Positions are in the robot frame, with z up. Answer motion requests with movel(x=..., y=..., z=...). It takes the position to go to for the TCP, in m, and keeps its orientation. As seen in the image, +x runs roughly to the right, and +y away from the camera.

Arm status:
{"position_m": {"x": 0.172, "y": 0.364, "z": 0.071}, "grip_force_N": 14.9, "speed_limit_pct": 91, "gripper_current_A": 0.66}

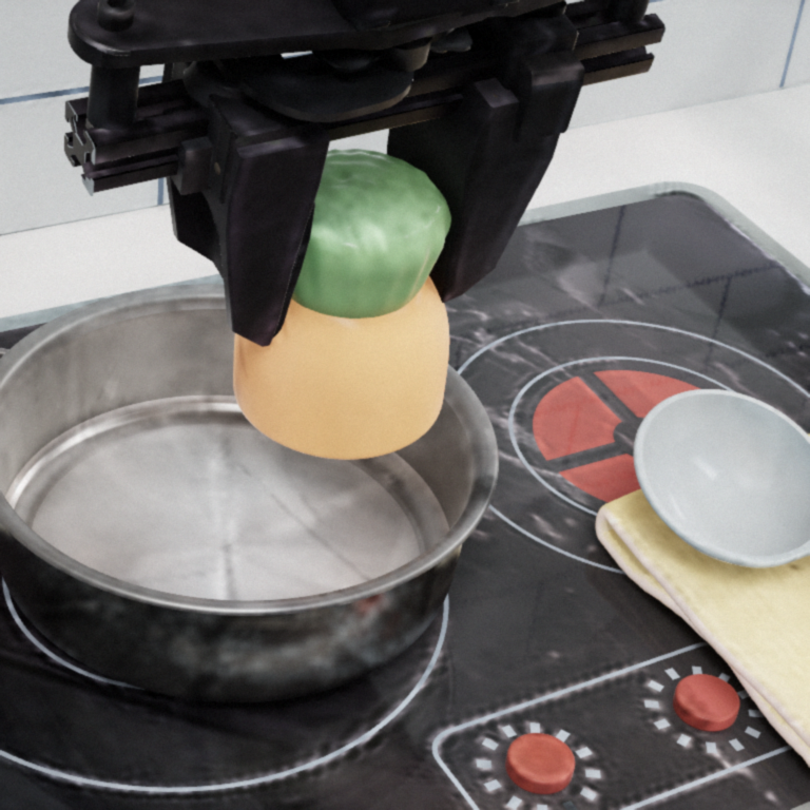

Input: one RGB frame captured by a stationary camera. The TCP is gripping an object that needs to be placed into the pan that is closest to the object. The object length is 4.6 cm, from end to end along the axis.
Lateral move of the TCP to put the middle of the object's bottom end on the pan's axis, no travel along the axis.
movel(x=0.154, y=0.366, z=0.071)

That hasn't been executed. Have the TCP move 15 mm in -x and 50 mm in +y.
movel(x=0.157, y=0.414, z=0.071)
